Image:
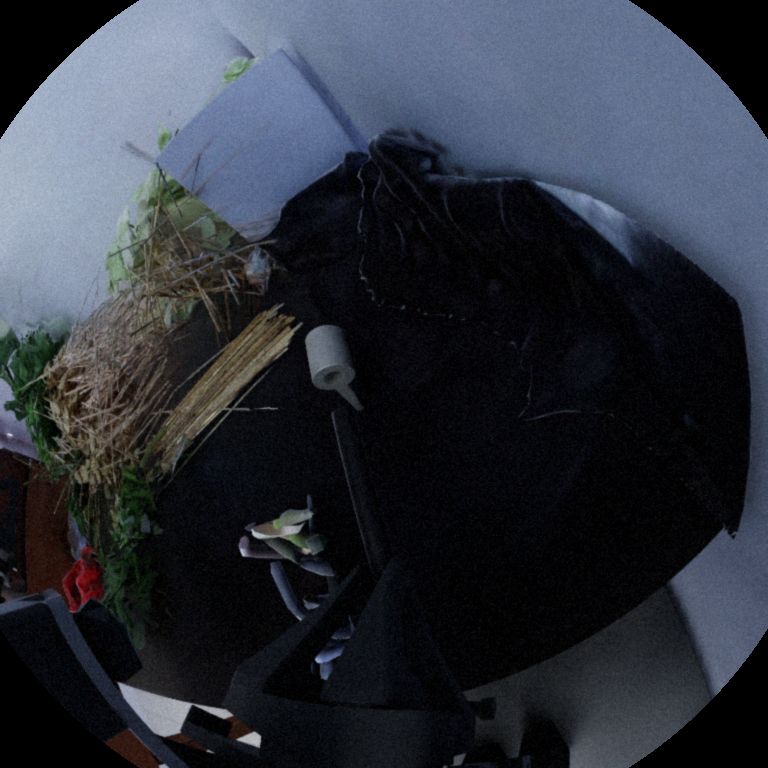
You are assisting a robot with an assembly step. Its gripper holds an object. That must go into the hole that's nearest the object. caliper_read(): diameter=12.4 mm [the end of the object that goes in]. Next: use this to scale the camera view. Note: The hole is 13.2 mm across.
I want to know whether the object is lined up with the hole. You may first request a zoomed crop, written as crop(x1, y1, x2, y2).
crop(250, 330, 420, 500)
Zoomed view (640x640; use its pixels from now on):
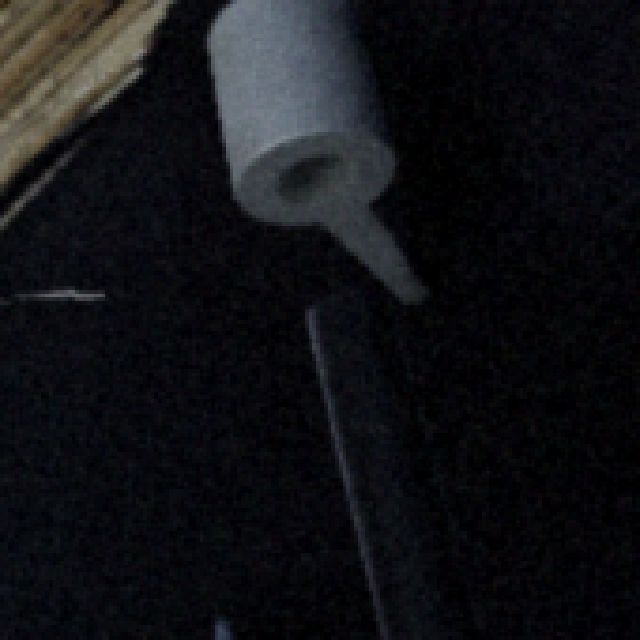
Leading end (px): [349, 306]
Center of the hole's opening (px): [316, 180]
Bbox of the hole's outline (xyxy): [275, 155, 358, 204]
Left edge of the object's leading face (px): [307, 316]
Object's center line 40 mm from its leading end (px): [414, 571]
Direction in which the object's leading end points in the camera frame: [-0.27, -0.82, 0.50]
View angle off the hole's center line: 57 degrees

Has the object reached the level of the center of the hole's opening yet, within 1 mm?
No
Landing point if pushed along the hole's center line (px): [316, 173]
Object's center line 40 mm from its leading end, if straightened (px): [418, 571]
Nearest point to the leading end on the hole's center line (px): [348, 313]

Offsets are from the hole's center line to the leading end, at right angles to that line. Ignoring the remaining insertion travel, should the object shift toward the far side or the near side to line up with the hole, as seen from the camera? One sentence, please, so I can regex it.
It should shift toward the far side.

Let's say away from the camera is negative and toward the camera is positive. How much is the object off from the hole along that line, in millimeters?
+2.0 mm
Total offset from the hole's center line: 2.0 mm
